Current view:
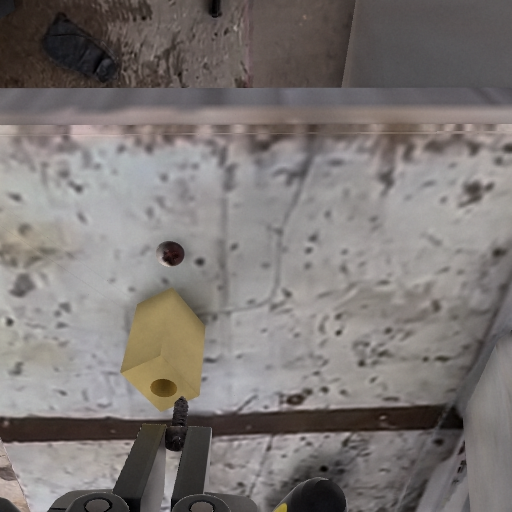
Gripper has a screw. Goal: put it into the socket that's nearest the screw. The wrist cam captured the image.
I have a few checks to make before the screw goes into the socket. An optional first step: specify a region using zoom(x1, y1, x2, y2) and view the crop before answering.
zoom(140, 350, 240, 450)
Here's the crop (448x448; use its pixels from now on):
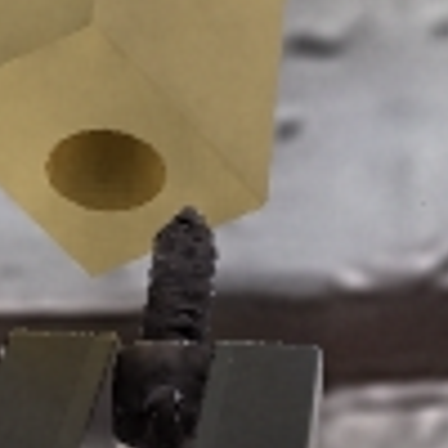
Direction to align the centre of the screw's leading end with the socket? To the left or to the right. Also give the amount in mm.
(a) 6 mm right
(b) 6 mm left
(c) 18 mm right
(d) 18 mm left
b
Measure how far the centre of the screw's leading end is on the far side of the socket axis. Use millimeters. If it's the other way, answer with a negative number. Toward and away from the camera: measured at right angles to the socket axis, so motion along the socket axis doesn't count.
-2
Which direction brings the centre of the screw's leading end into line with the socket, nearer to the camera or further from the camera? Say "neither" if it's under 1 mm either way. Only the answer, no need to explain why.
further
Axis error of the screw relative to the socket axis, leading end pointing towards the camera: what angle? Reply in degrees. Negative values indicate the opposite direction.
0
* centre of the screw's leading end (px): (188, 212)
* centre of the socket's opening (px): (106, 171)
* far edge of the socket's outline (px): (101, 211)
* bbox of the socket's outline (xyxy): [46, 129, 165, 211]
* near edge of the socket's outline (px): (111, 129)
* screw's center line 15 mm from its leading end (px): (164, 400)
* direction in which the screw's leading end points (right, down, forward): [-0.01, -0.56, 0.83]
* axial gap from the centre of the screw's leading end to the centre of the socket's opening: 5 mm
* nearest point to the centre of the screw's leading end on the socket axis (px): (97, 224)
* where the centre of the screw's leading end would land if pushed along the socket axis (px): (194, 159)
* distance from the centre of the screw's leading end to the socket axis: 6 mm
